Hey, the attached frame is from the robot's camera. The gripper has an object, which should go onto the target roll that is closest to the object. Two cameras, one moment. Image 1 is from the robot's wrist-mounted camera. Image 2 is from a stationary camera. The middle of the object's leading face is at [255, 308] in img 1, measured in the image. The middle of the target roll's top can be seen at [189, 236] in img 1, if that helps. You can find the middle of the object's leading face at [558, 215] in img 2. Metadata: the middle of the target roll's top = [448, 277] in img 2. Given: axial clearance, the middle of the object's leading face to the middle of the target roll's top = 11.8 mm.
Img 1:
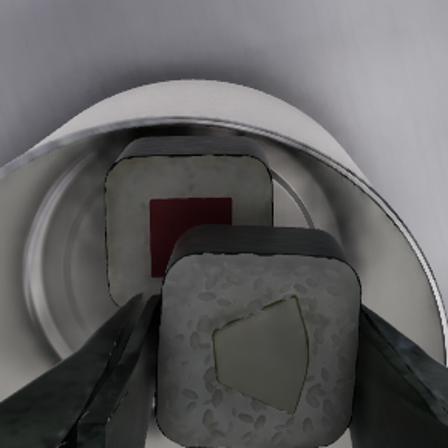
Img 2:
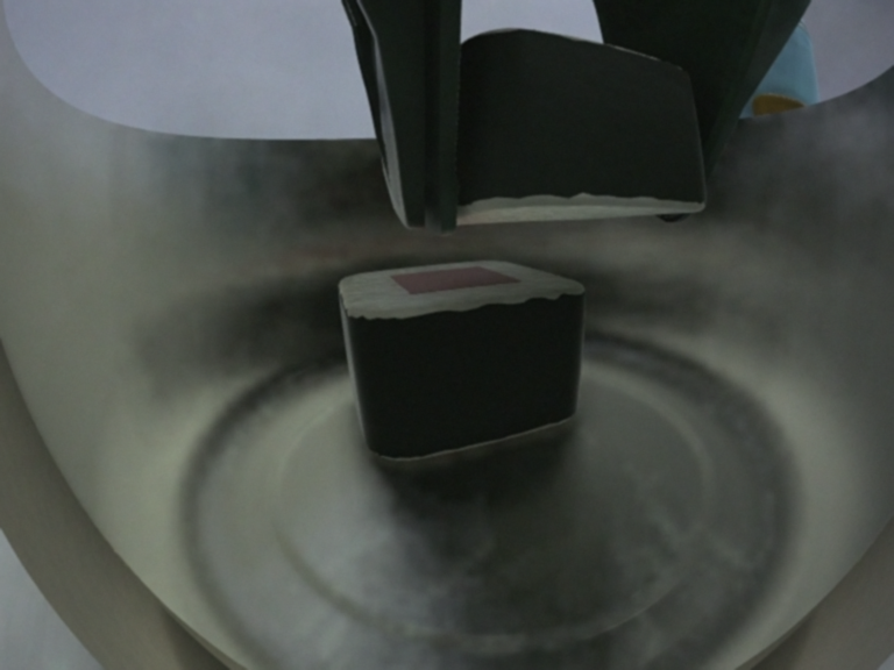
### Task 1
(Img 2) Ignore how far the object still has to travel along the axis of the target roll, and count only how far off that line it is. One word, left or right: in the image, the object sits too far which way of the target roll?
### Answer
right

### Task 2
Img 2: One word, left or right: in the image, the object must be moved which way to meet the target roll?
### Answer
left

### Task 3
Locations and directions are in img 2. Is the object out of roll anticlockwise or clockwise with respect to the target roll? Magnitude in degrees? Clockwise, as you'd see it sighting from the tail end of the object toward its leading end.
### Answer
4 degrees clockwise

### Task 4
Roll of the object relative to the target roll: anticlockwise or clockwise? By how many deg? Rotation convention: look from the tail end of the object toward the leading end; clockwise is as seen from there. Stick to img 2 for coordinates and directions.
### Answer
4 degrees clockwise

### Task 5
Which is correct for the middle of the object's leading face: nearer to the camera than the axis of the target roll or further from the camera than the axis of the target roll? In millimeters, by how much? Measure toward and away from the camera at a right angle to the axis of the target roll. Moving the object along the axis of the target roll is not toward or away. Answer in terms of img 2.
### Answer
5.7 mm nearer

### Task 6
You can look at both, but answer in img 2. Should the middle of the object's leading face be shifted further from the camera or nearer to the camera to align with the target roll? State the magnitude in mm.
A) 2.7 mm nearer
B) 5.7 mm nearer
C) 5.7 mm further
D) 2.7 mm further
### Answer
C

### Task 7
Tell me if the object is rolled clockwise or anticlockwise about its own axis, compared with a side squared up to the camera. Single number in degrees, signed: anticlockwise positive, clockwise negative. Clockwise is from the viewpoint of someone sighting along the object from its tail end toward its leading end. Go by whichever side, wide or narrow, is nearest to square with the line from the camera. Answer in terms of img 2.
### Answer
+30

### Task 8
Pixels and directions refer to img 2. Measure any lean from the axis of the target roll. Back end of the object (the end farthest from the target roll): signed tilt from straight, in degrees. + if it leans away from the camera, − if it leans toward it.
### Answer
5°

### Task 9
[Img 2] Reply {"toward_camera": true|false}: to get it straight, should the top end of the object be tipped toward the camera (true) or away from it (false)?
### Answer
{"toward_camera": true}

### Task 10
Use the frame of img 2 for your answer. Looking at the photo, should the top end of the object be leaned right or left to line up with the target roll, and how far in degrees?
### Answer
Right, 3°

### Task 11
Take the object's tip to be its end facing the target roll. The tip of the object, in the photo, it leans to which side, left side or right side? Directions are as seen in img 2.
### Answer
right
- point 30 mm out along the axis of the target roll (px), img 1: [180, 289]
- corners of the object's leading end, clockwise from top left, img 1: [173, 220], [345, 227], [334, 392], [164, 390]
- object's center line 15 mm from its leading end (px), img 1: [258, 335]
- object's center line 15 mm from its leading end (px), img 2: [550, 132]
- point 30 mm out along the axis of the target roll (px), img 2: [439, 123]
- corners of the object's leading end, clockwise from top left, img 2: [420, 228], [489, 206], [727, 212], [588, 219]
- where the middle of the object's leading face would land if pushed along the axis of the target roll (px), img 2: [559, 281]
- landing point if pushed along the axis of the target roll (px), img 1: [253, 286]

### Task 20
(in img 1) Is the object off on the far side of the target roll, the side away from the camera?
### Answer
Yes

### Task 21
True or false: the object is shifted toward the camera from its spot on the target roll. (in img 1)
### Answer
False

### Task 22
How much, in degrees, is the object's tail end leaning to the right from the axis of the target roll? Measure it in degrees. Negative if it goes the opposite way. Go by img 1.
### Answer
-1

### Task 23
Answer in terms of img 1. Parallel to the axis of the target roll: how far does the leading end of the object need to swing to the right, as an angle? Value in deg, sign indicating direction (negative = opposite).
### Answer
-1
